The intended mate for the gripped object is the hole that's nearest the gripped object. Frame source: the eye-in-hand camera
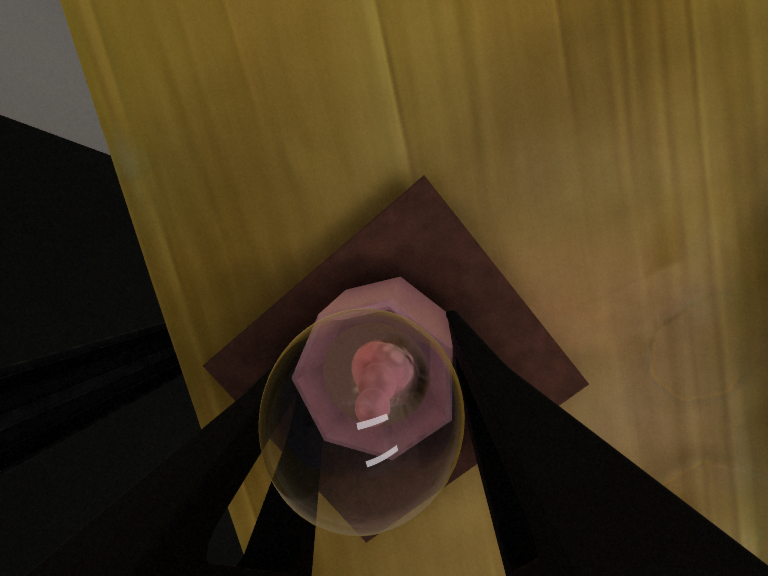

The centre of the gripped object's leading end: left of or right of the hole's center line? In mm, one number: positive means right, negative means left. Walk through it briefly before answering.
Leading end at (387, 338), hole at (385, 342)
Gap along the axis ≈ 2.4 mm
Pushed straight in, it lands at (387, 336)
Its miss has a component of 1.9 px right
Scale that way ≈ 2.52 px/mm
Offset = 1.9 / 2.52 = 0.8 mm
Answer: 0.8

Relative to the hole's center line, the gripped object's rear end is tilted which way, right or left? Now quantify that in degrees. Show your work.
Leading end at (387, 338)
50 mm back along its center line: (359, 415)
If it were straight, that would be at (383, 417)
The difference has a component of 24.4 px left
At about 5.11 px/mm, that's 24.4 / 5.11 = 4.8 mm
Its rear end leans asin(4.8 / 50) = 6° that way, so its leading end points right
Answer: 6° left

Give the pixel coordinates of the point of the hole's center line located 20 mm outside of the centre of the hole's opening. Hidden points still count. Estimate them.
(383, 362)

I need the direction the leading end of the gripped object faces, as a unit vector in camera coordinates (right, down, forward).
[0.12, -0.11, 0.99]

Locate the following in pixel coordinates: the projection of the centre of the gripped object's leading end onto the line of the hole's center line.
(384, 344)

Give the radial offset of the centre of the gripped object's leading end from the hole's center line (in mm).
2.5
